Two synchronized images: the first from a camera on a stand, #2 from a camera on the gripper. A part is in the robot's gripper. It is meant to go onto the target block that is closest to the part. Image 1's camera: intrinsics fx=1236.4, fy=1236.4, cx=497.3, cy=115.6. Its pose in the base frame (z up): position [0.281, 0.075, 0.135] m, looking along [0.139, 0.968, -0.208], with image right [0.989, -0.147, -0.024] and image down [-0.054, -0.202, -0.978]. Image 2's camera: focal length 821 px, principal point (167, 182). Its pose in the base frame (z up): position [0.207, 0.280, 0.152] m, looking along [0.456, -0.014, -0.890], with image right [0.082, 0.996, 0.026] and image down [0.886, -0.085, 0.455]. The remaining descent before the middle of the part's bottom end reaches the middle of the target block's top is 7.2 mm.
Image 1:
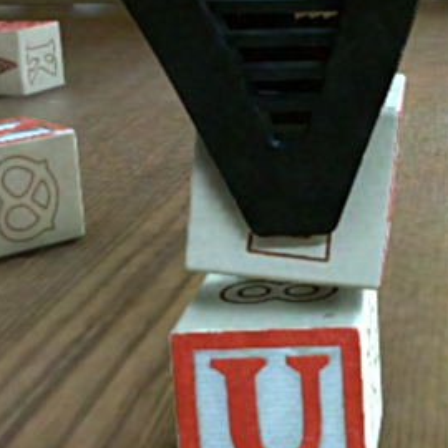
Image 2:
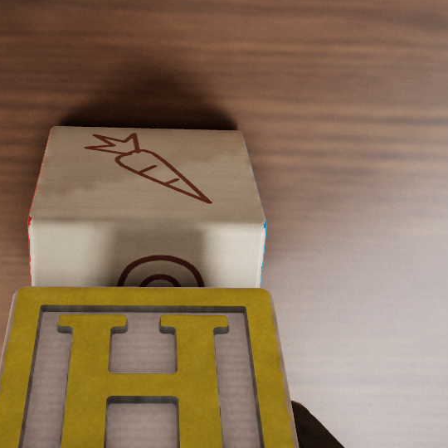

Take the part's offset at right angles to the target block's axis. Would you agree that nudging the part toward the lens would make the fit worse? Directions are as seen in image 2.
No
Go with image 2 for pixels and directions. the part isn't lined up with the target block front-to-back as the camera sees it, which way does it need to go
forward, toward the camera
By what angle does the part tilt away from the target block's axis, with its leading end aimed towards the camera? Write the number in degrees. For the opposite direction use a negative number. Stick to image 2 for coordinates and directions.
8.6
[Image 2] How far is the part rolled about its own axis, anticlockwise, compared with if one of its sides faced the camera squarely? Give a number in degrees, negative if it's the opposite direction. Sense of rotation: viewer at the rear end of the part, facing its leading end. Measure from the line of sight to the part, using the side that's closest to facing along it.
0.1
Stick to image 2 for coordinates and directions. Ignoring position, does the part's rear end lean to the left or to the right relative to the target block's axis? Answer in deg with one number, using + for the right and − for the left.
-0.5
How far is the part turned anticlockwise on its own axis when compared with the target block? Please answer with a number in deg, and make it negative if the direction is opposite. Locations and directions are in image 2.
1.0
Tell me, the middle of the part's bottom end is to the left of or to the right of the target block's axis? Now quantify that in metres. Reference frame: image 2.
0.0003 m left
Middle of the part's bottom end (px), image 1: (293, 253)
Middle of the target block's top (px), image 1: (278, 294)
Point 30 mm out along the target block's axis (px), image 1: (267, 118)
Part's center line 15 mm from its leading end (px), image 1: (301, 165)
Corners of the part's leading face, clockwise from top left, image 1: (217, 217), (388, 235), (380, 294), (182, 273)
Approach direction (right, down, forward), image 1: [0.02, 0.98, 0.21]
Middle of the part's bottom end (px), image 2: (143, 373)
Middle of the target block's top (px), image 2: (145, 319)
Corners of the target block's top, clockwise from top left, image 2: (24, 218), (269, 223), (250, 407), (33, 405)
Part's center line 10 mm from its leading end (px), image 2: (142, 439)
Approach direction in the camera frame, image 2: [-0.03, -0.46, 0.89]
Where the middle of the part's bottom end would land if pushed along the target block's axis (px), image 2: (143, 337)
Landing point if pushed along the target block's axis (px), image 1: (295, 294)
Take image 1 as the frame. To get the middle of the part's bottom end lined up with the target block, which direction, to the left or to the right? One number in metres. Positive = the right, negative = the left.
-0.0028
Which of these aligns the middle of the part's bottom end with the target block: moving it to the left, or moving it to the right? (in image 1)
Left
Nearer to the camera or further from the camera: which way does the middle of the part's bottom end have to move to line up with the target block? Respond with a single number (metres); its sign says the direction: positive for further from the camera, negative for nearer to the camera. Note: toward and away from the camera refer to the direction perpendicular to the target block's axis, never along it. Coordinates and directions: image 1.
0.0007
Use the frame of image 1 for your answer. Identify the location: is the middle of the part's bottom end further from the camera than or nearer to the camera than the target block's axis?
Nearer
